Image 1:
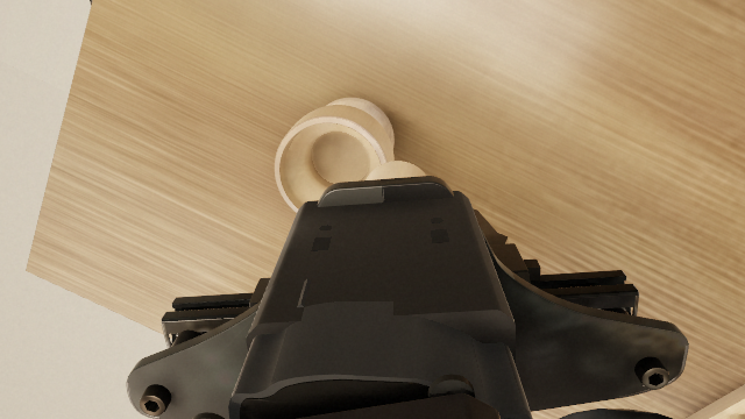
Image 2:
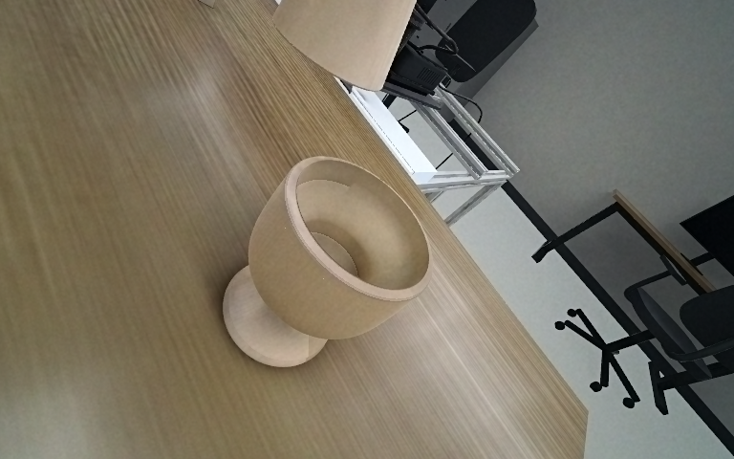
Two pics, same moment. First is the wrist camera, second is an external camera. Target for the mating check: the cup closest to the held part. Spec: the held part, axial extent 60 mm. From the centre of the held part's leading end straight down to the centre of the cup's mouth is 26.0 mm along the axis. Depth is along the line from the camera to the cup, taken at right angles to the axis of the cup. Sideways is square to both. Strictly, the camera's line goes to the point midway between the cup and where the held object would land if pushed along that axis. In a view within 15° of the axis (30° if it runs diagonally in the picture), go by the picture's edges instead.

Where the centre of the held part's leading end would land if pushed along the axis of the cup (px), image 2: (280, 146)
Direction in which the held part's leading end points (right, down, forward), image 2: [-0.52, 0.64, 0.57]
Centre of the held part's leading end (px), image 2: (331, 54)
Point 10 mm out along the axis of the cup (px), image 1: (325, 181)
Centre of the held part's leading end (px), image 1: (397, 193)
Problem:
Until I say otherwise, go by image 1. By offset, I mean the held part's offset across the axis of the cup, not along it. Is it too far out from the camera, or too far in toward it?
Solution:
Too far in toward the camera, 13.2 mm.
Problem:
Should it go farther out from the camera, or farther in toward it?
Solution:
Farther out from the camera, 13.2 mm.
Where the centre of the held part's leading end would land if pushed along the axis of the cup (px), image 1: (402, 172)
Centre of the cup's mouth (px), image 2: (368, 219)
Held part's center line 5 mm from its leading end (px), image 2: (342, 30)
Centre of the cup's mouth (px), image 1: (330, 174)
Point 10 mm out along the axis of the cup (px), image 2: (391, 195)
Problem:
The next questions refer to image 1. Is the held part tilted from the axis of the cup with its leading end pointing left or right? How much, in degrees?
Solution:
4° left
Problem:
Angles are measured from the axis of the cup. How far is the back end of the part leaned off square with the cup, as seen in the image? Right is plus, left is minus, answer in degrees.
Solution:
4°
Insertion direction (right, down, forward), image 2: [-0.57, 0.58, 0.58]
